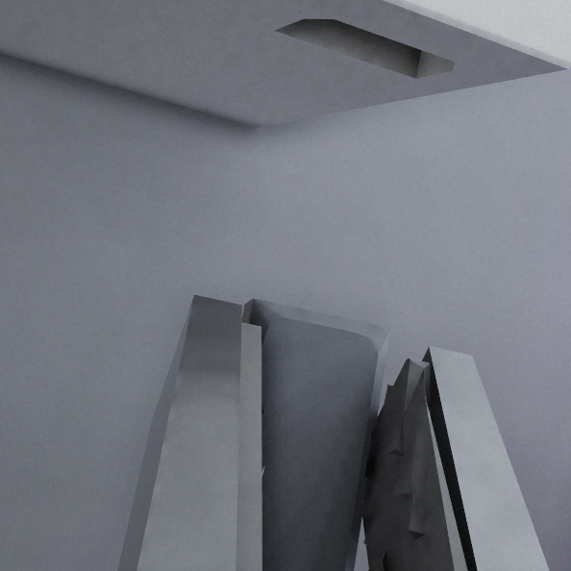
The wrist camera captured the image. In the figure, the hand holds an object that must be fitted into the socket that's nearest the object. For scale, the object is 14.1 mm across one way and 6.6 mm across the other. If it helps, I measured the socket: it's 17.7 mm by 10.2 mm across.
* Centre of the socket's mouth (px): (370, 48)
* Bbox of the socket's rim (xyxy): [278, 18, 454, 78]
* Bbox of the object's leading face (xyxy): [247, 298, 389, 331]
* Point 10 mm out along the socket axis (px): (351, 142)
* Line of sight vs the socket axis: 75°
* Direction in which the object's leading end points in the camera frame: [0.17, -0.93, 0.34]
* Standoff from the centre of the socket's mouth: 27.2 mm
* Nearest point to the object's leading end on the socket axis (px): (316, 314)
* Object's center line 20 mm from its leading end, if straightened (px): (276, 525)
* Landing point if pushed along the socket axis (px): (372, 53)
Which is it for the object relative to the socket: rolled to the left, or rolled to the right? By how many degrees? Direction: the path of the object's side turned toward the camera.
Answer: Left, 14°
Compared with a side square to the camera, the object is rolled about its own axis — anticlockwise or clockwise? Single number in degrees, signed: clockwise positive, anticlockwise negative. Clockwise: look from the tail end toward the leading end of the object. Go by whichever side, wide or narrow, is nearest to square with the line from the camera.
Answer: +13
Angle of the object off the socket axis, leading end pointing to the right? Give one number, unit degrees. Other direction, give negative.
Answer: -1
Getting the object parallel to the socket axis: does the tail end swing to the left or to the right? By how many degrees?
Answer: Left, 1°
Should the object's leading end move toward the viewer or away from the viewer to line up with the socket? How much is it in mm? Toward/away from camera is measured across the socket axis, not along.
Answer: Toward, 1.7 mm
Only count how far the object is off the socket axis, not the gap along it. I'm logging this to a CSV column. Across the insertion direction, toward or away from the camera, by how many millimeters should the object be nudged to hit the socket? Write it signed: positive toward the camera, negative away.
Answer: 1.7
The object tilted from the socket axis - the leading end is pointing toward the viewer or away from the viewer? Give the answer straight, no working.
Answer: Away
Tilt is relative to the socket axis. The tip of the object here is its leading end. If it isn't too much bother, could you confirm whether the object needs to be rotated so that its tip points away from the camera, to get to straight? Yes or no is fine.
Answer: No
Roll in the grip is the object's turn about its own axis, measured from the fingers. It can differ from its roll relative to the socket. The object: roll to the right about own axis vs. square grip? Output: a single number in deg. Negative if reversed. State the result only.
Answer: -1
